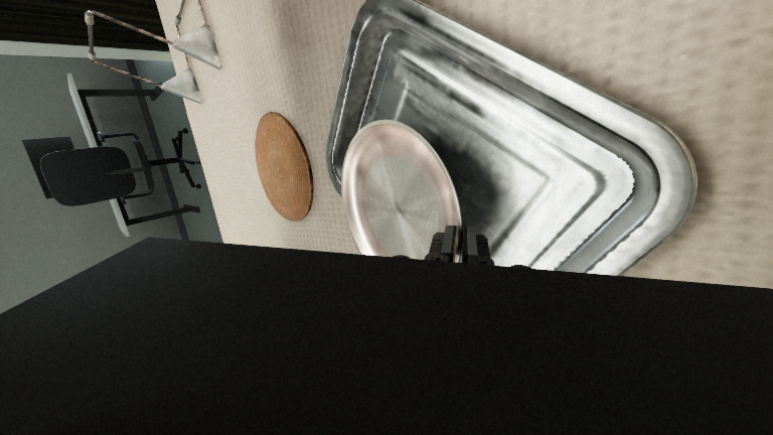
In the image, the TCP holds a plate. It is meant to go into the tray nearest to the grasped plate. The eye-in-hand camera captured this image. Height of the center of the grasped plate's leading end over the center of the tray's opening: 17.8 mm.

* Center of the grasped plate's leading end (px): x=398, y=210
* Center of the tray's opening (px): x=434, y=173
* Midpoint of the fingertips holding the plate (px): x=459, y=244
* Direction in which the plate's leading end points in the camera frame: [0.77, -0.25, 0.59]
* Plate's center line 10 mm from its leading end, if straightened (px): x=389, y=213
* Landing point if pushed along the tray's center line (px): x=412, y=205
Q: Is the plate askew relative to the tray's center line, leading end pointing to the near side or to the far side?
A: Near side
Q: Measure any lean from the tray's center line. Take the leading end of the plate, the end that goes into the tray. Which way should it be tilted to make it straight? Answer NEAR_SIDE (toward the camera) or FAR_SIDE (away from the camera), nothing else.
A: FAR_SIDE
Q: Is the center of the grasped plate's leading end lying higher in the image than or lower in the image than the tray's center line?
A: Lower
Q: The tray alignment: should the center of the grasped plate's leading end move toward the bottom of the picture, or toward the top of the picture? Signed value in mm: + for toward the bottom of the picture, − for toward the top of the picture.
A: -19
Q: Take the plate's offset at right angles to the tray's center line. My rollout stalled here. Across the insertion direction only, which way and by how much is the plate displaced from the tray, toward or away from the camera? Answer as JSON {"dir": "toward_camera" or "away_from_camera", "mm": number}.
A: {"dir": "away_from_camera", "mm": 32}
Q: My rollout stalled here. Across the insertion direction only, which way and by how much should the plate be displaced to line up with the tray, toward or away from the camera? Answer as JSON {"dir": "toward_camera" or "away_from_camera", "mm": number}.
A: {"dir": "toward_camera", "mm": 32}
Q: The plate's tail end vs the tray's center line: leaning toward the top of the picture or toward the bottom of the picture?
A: Up
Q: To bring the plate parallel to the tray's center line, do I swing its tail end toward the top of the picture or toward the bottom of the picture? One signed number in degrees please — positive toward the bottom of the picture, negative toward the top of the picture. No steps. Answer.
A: 2.2
